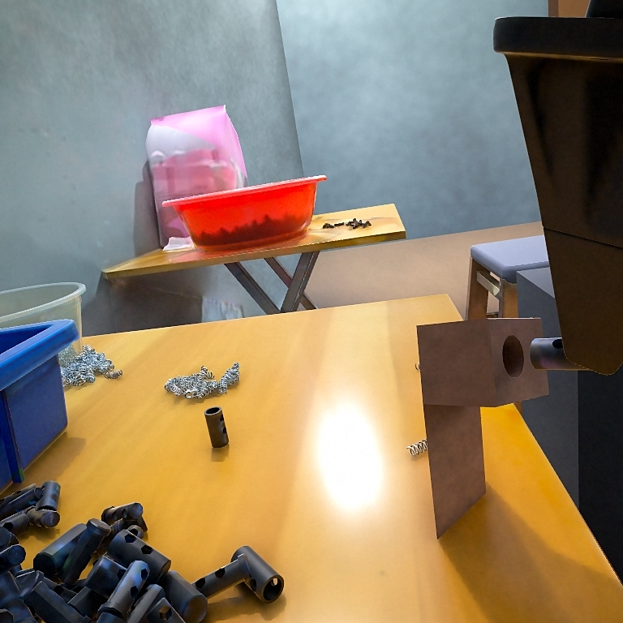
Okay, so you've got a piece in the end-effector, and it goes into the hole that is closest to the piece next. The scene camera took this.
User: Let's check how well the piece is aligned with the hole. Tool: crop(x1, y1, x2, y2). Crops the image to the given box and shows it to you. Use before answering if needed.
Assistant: crop(490, 290, 590, 390)
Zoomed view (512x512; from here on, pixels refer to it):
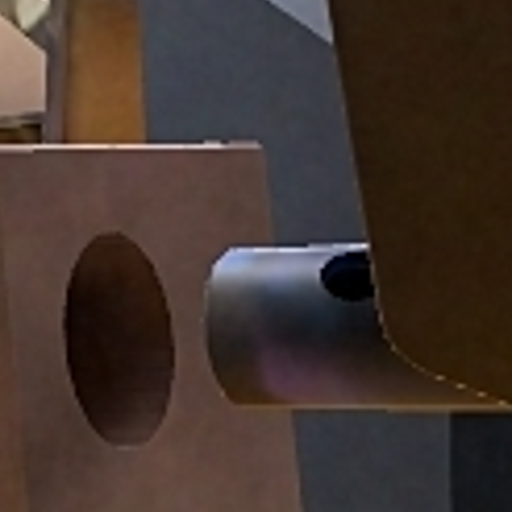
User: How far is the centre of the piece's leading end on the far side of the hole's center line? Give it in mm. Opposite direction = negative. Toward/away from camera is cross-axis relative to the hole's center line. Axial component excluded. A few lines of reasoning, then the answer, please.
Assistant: Leading end at (232, 328), hole at (120, 340)
Gap along the axis ≈ 4.9 mm
Pushed straight in, it lands at (143, 332)
Its miss has a component of 23.3 px to the far side
Scale that way ≈ 9.13 px/mm
Offset = 23.3 / 9.13 = 2.6 mm
Answer: 2.6
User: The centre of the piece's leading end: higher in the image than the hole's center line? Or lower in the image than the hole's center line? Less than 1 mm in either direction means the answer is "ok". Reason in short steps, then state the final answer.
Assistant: Leading end at (232, 328), hole at (120, 340)
Gap along the axis ≈ 4.9 mm
Pushed straight in, it lands at (143, 332)
Its miss has a component of 7.6 px toward the top of the picture
Scale that way ≈ 18.38 px/mm
Offset = 7.6 / 18.38 = 0.4 mm
Answer: ok
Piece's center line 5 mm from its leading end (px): (331, 327)
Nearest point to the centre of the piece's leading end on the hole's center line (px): (209, 337)
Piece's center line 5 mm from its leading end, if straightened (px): (328, 325)
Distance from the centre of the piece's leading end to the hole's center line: 2.6 mm
